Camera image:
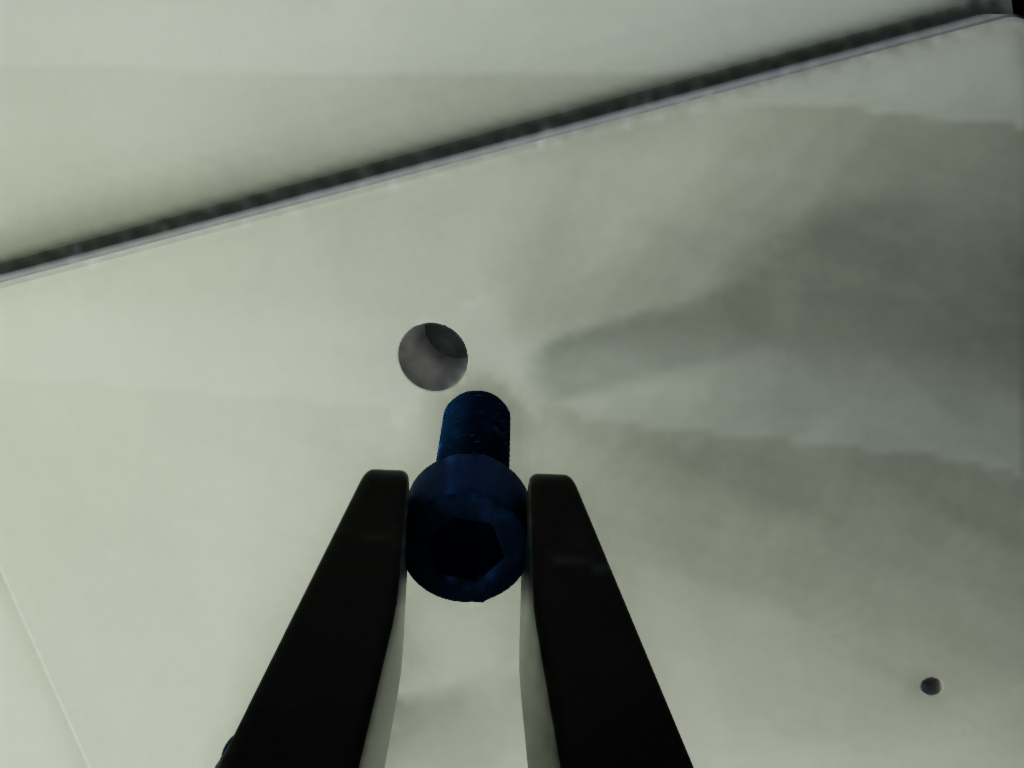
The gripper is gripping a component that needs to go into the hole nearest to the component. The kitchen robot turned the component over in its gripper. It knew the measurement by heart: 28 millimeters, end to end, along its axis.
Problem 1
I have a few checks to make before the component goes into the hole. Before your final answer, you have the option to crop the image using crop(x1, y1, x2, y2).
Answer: crop(320, 300, 650, 630)
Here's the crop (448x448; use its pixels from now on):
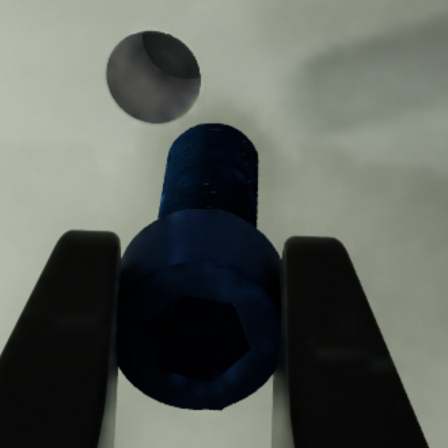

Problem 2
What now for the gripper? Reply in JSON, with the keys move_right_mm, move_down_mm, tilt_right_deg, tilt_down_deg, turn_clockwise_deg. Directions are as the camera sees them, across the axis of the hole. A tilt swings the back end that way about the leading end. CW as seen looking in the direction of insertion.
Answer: {"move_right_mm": -7.6, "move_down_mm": -4.4, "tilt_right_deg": -9, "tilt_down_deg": -5, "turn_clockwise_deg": 0}

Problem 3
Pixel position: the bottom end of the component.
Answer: [212, 161]

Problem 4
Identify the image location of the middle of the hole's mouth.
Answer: [153, 77]

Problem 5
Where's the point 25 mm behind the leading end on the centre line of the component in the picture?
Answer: [198, 313]

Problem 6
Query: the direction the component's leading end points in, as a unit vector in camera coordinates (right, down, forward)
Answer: [0.01, -0.41, 0.91]

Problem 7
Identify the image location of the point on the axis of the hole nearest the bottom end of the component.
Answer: [128, 110]

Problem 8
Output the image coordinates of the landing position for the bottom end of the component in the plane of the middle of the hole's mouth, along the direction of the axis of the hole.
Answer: [232, 126]

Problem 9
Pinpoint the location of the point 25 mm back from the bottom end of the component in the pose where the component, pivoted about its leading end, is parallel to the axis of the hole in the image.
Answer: [146, 283]

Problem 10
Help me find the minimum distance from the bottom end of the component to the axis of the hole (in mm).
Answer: 8.8 mm
